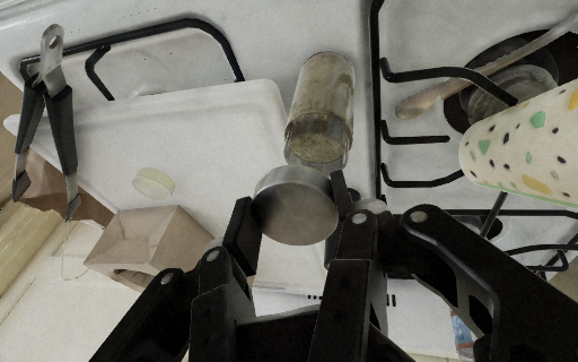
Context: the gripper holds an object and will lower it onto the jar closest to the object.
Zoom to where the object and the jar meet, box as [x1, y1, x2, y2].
[220, 120, 370, 270]
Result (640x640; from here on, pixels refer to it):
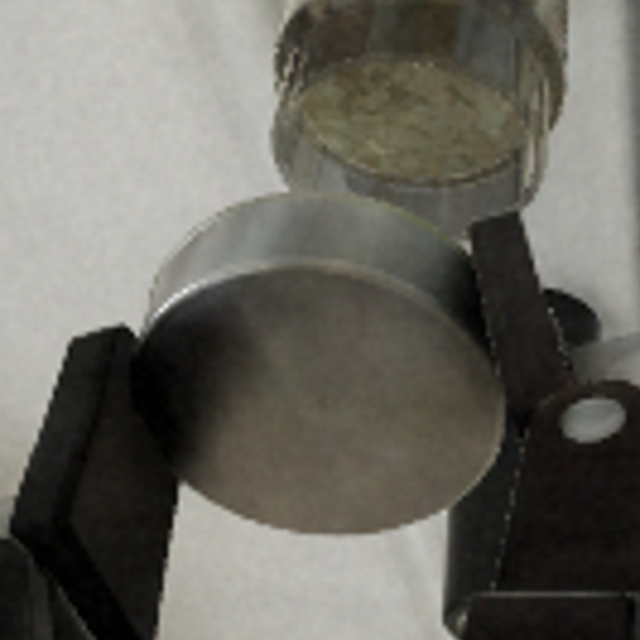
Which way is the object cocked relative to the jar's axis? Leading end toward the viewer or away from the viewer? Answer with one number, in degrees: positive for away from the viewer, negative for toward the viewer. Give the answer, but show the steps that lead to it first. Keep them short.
If it were straight, the object would be seen about 55° from end-on
It's seen about 41° from end-on
Its tail end leans 55 - 41 = 14° toward the viewer, so its leading end points away from the viewer
Answer: 14
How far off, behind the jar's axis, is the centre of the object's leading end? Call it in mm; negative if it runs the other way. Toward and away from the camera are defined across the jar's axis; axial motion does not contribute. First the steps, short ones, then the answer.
Leading end at (326,338), jar at (406,159)
Gap along the axis ≈ 30.2 mm
Pushed straight on, it lands at (357,165)
Its miss has a component of 14.0 px away from the viewer
Scale that way ≈ 4.9 px/mm
Offset = 14.0 / 4.9 = 2.9 mm
Answer: 2.9
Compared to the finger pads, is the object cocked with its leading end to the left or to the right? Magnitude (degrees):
right, 8°
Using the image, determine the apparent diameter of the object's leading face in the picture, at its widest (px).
361 px
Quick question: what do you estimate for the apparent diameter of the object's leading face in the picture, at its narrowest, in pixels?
274 px
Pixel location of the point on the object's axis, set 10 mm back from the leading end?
(316,392)
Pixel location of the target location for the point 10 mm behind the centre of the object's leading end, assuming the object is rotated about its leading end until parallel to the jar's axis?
(314,405)
